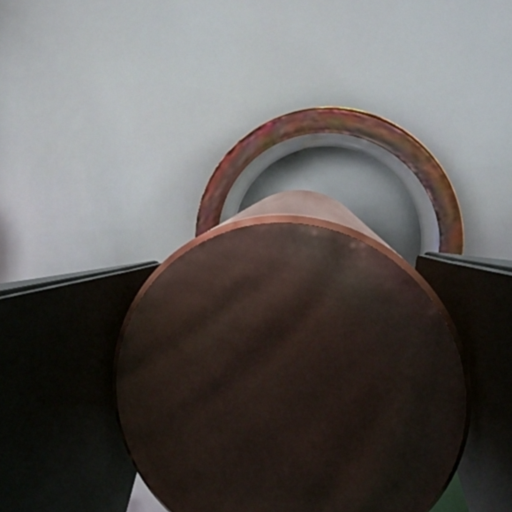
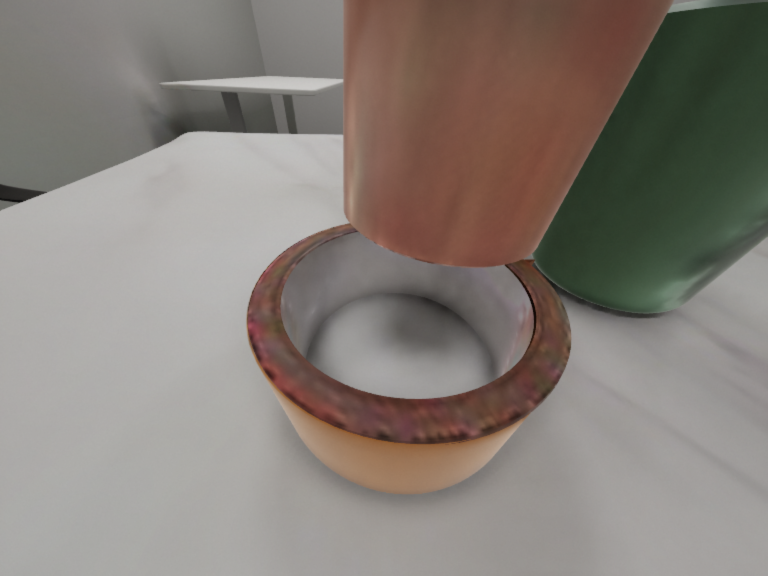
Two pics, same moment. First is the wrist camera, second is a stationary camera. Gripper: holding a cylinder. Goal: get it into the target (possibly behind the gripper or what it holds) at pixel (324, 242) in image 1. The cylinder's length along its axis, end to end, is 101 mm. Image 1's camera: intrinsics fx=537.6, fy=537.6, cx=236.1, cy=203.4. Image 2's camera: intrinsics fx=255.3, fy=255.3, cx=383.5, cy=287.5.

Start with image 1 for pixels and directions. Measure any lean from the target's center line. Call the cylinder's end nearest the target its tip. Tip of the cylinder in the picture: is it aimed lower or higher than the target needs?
higher

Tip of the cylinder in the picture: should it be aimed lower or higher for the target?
lower

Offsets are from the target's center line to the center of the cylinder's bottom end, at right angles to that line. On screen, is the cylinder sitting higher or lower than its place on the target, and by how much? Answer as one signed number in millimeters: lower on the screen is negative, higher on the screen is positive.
-4.1 mm

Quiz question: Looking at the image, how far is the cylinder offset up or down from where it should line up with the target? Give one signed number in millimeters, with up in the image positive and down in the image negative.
-4.1 mm

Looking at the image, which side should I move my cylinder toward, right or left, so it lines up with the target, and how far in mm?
Right, 8.0 mm

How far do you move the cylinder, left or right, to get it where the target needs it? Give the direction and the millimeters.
8.0 mm right
